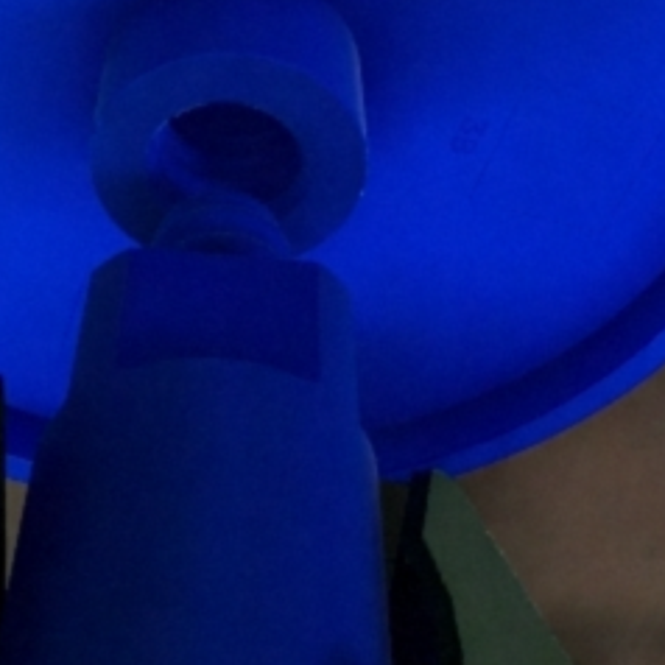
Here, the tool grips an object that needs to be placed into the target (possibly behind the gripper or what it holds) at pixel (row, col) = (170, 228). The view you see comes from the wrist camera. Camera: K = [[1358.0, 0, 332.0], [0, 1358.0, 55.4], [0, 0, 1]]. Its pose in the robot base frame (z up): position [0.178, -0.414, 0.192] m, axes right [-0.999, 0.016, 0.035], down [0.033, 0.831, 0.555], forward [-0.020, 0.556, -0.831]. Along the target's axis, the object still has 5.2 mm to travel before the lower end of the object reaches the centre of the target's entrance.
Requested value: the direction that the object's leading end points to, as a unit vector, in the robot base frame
[0.00, 0.03, -1.00]
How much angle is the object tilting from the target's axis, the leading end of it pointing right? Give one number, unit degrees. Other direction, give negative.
0
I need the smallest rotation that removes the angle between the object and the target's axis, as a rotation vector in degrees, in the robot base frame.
[-2, 0, 0]
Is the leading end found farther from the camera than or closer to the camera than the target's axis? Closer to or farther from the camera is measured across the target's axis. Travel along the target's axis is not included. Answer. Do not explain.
farther
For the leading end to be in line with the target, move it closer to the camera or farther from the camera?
closer
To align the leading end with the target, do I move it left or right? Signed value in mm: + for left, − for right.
-0.5
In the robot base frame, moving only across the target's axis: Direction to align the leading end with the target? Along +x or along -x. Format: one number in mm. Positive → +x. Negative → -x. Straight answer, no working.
-1.2
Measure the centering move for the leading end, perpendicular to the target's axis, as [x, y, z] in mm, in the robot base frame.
[-1.2, -7.5, 0.0]
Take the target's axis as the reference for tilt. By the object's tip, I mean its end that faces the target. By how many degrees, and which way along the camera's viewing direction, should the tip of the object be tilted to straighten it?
2° toward the camera
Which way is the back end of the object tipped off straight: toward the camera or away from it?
The back end is tipped toward the camera.
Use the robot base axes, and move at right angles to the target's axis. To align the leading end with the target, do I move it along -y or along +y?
-y
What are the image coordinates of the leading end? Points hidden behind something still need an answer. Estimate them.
(222, 229)
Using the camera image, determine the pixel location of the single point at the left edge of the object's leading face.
(164, 227)
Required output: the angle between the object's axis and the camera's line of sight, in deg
39
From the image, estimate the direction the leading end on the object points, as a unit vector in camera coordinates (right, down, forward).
[-0.03, -0.53, 0.85]
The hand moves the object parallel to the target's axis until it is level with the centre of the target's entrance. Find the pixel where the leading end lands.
(223, 207)
